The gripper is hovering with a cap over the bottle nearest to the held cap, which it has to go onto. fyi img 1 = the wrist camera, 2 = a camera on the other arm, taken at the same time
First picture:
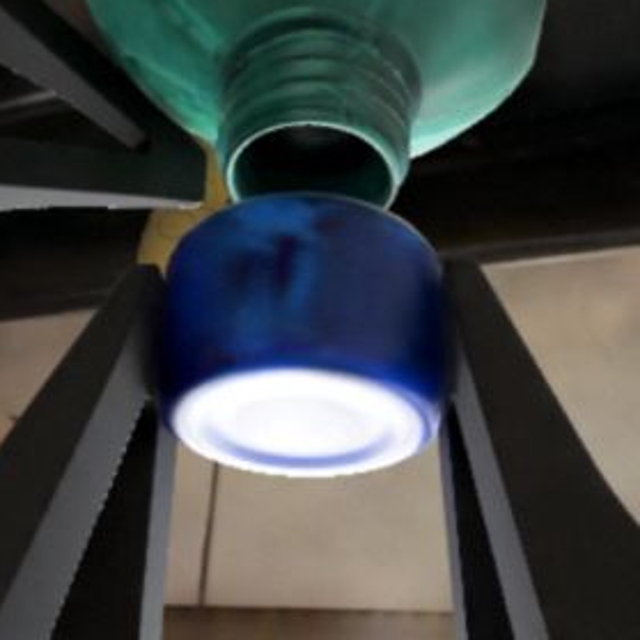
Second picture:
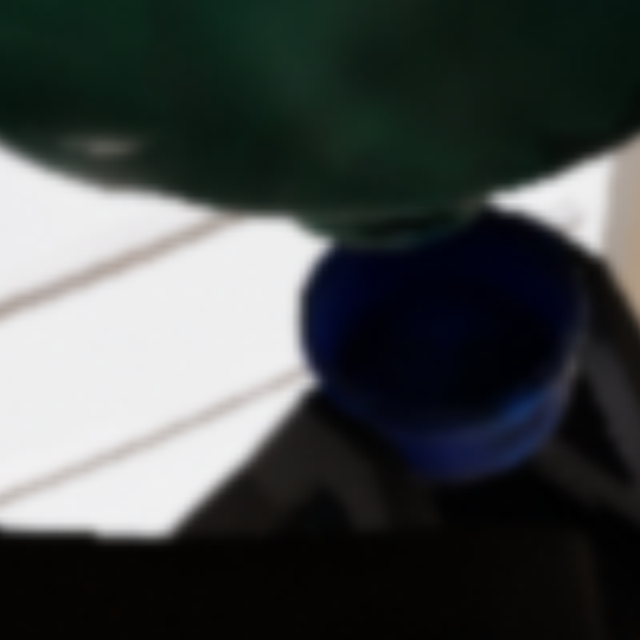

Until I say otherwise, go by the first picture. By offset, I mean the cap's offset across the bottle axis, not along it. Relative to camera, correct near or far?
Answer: Far

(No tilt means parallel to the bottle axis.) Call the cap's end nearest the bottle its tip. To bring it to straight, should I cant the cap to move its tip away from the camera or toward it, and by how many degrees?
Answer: Tip toward the camera, 2°

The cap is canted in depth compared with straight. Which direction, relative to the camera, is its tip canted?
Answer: Away from the camera

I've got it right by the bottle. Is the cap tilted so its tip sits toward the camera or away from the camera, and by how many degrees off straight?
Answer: Tip away from the camera, 2°
